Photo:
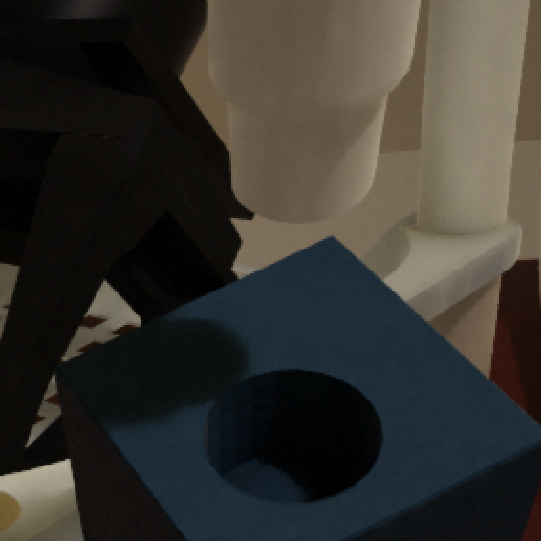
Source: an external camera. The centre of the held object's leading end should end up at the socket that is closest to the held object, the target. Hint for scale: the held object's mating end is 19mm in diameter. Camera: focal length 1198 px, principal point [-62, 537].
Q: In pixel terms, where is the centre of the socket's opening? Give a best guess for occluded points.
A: [291, 433]
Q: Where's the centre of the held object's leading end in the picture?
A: [301, 176]
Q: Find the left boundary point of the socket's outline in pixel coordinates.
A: [202, 431]
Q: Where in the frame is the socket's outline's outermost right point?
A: [383, 436]
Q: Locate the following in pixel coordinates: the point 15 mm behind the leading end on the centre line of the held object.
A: [308, 53]
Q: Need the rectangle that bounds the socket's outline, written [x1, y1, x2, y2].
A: [202, 369, 383, 503]
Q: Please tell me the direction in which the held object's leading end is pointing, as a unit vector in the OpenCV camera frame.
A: [0.20, 0.56, 0.80]
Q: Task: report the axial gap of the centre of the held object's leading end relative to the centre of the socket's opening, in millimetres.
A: 27.6 mm
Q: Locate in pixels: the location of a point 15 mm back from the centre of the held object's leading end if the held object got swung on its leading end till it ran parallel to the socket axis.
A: [308, 51]
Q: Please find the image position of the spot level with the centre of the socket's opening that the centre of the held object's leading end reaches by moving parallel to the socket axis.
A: [292, 354]
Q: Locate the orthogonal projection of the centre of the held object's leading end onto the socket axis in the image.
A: [300, 259]
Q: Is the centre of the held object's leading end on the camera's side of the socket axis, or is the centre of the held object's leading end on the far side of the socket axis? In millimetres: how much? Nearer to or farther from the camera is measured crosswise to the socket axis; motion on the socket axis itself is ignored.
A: far side, 13.0 mm
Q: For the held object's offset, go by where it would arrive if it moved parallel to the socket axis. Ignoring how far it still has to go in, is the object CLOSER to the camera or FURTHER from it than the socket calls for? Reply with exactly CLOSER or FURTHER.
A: FURTHER
